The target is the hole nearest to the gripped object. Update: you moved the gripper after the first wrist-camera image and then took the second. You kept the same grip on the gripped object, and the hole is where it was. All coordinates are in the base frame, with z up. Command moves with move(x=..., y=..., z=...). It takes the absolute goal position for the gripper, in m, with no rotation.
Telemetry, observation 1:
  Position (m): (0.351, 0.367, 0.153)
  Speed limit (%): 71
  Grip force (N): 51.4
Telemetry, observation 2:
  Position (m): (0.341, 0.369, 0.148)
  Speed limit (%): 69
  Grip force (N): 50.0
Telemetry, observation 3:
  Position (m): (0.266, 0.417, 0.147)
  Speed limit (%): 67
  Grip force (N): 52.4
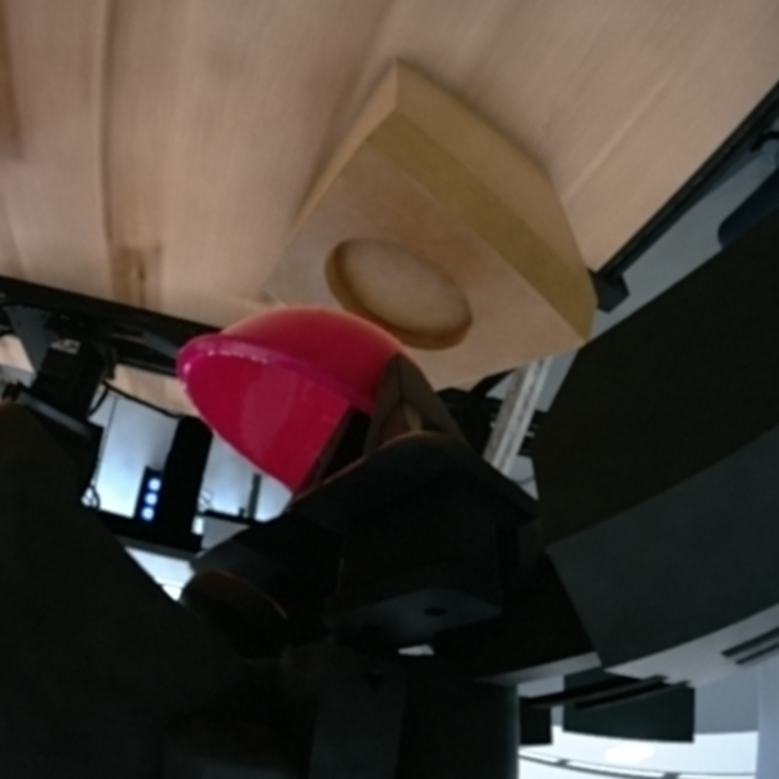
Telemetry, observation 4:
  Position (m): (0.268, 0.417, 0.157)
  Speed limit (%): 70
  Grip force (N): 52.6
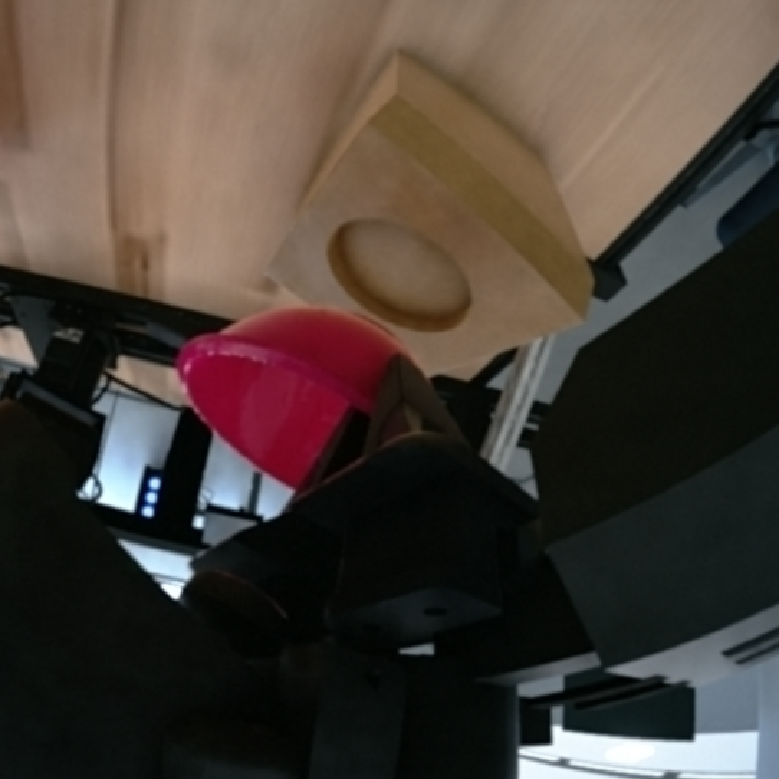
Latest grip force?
52.6 N
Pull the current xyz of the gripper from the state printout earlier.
(0.268, 0.417, 0.157)
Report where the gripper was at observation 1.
(0.351, 0.367, 0.153)
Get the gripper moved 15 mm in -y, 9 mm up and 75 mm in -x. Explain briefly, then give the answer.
Now at (0.268, 0.417, 0.157)
Move by (-0.075, -0.015, 0.009)
x: 0.268 - 0.075 = 0.193
y: 0.417 - 0.015 = 0.402
z: 0.157 + 0.009 = 0.166
=> move(x=0.193, y=0.402, z=0.166)
